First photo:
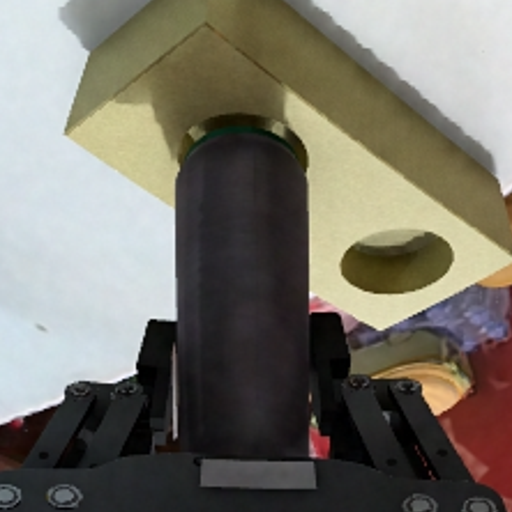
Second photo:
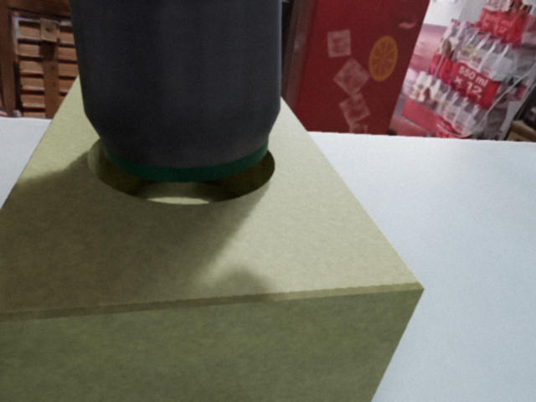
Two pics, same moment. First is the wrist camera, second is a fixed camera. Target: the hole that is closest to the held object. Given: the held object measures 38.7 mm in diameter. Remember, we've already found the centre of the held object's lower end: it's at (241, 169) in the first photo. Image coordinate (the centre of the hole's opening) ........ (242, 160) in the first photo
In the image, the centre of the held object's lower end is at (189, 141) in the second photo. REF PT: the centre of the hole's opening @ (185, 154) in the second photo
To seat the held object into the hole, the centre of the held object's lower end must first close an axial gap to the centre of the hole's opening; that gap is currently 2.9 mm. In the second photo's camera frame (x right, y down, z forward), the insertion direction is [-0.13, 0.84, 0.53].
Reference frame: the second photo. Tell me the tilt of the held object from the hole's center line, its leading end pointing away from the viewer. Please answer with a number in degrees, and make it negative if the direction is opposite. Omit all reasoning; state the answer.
0
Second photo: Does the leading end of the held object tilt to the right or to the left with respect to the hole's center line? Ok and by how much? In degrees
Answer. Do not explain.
Right, 5°
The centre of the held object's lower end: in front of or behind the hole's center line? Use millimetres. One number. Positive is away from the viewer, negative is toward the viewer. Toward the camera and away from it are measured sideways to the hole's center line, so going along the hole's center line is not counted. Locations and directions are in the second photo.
0.4
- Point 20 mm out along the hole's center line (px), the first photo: (239, 210)
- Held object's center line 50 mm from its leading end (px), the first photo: (242, 299)
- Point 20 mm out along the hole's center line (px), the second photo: (188, 61)
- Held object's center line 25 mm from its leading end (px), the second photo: (181, 16)
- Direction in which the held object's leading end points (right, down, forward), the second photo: [-0.05, 0.83, 0.55]
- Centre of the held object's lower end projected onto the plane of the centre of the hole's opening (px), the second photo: (188, 153)
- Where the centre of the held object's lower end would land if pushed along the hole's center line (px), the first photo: (241, 162)
